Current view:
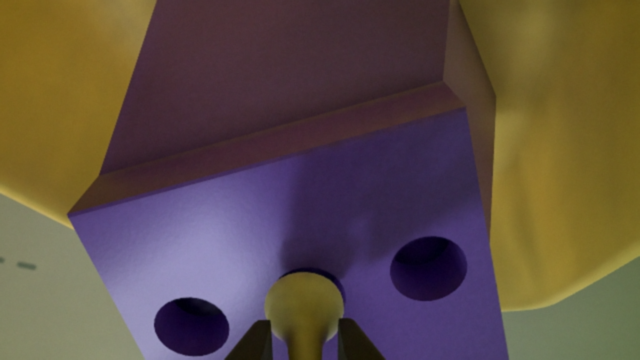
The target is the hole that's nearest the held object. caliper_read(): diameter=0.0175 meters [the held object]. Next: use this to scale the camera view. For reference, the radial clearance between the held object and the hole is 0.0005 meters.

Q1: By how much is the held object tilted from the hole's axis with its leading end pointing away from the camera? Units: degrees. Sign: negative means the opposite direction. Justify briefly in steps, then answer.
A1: If it were straight, the held object would be seen about 37° from end-on
It's seen about 41° from end-on
Its rear end leans 41 - 37 = 4° further from the camera, so its leading end points nearer to the camera
So: -4
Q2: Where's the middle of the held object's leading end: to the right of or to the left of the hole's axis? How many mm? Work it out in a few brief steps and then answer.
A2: Leading end at [304, 302], hole at [307, 299]
Gap along the axis ≈ 8.6 mm
Pushed straight in, it lands at [304, 280]
Its miss has a component of 3.8 px to the left
Scale that way ≈ 4.16 px/mm
Offset = 3.8 / 4.16 = 0.9 mm
So: Left, 0.9 mm
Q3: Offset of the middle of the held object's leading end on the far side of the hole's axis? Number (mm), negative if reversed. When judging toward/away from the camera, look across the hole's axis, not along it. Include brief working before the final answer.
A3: Leading end at [304, 302], hole at [307, 299]
Gap along the axis ≈ 8.6 mm
Pushed straight in, it lands at [304, 280]
Its miss has a component of 19.3 px nearer to the camera
Scale that way ≈ 3.43 px/mm
Offset = 19.3 / 3.43 = 5.6 mm
So: -5.6
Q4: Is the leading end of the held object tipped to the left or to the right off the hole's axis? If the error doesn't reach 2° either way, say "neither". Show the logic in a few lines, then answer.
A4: Leading end at [304, 302]
10 mm back along its center line: [304, 334]
If it were straight, that would be at [304, 332]
The difference has a component of 0.1 px to the left
At about 4.83 px/mm, that's 0.1 / 4.83 = 0.0 mm
Its rear end leans asin(0.0 / 10) = 0° that way
So: neither
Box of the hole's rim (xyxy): [270, 267, 345, 329]
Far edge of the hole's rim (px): [308, 329]
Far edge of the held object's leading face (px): [304, 331]
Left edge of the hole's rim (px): [269, 299]
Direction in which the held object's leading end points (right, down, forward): [-0.03, -0.47, 0.88]
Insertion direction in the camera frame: [-0.03, -0.42, 0.91]
